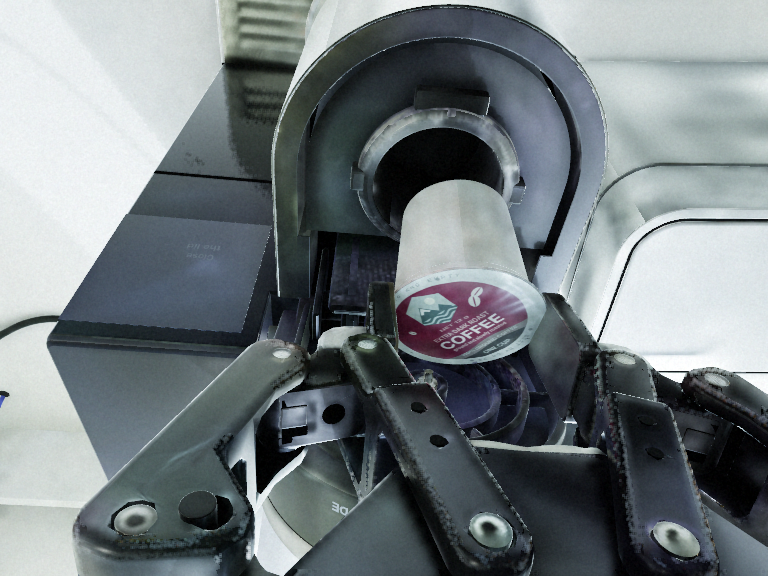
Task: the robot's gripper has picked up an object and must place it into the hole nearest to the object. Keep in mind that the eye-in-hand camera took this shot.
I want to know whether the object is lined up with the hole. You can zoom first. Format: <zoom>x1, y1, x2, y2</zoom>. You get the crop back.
<zoom>330, 90, 650, 410</zoom>
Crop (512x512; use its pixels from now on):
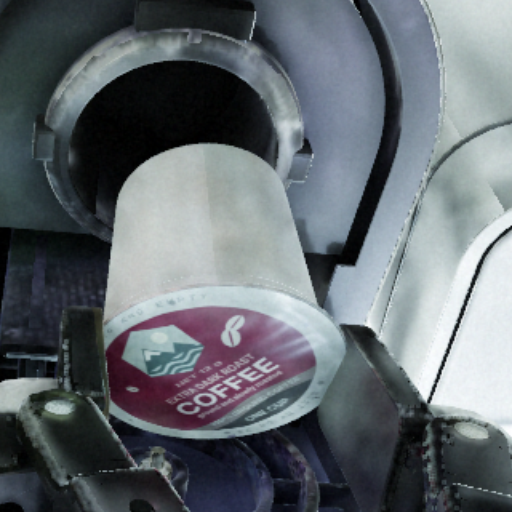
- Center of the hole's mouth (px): (172, 159)
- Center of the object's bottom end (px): (200, 206)
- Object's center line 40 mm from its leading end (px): (211, 351)
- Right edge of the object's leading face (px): (285, 196)
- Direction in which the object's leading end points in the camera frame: [0.03, -0.78, 0.63]
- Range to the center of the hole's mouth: 19.9 cm
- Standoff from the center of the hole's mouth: 6 mm
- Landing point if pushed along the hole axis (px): (198, 192)

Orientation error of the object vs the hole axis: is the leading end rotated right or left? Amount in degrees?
Right, 2.4°

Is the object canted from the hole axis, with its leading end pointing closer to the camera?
Yes

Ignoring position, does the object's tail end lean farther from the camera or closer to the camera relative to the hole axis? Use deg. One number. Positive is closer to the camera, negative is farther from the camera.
-9.4

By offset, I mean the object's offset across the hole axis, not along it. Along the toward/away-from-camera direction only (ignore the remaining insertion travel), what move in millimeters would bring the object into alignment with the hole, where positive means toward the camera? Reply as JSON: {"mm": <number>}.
{"mm": 10}

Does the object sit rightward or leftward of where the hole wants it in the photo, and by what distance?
Rightward, 5 mm

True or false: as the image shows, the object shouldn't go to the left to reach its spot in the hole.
False
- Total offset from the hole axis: 11 mm
